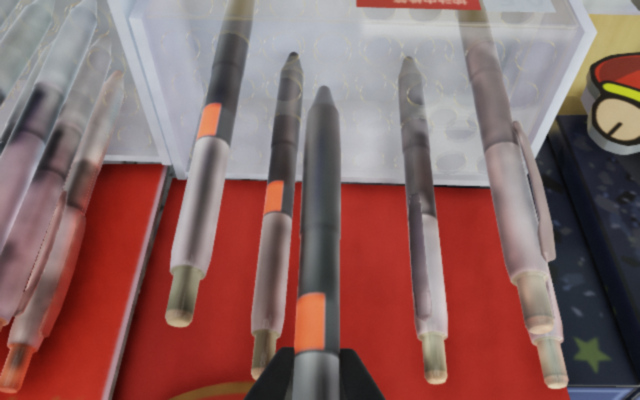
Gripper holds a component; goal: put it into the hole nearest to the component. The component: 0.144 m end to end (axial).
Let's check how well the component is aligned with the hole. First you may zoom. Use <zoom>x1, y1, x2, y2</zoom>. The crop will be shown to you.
<zoom>250, 0, 400, 150</zoom>
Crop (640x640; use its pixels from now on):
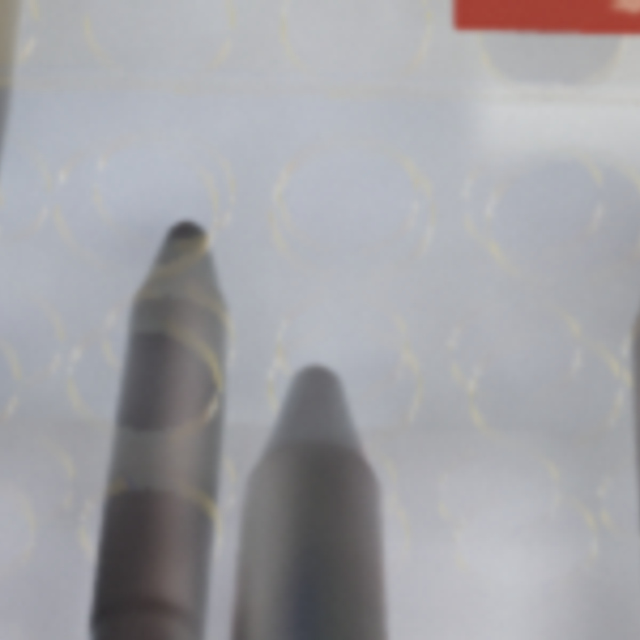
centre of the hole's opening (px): [352, 221]
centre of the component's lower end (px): [315, 376]
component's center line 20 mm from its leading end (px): [310, 562]
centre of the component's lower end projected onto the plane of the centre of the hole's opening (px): [319, 245]
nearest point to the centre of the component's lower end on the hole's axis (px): [350, 352]

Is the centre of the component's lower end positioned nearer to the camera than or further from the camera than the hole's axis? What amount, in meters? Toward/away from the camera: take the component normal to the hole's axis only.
further, 0.002 m

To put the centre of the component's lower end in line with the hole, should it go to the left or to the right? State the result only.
right

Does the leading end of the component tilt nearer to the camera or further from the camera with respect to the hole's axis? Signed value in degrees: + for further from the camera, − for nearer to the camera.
-1.3
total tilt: 1.3°
